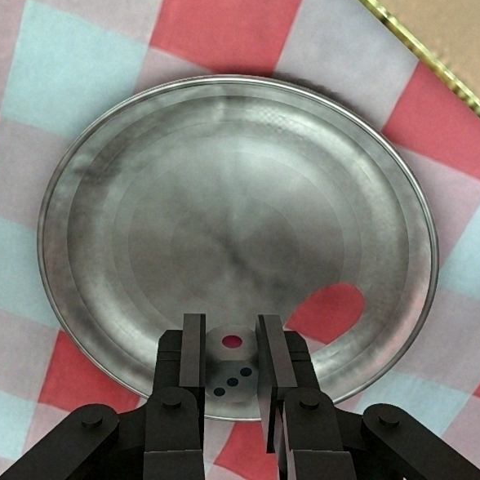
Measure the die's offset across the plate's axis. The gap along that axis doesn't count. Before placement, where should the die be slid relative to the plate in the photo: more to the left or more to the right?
It should be slid more to the left.

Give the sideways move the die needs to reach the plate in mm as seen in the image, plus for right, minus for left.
-3.5 mm

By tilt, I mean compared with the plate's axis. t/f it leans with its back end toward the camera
false

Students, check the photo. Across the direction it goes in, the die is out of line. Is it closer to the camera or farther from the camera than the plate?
Farther

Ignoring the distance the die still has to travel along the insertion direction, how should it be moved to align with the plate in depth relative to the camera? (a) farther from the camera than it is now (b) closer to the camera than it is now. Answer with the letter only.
b

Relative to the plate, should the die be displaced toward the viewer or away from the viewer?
Toward the viewer

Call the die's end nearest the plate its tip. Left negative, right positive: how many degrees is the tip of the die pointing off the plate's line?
-8°

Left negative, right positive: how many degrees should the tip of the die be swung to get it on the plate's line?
8°

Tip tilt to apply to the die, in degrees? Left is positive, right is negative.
-8°
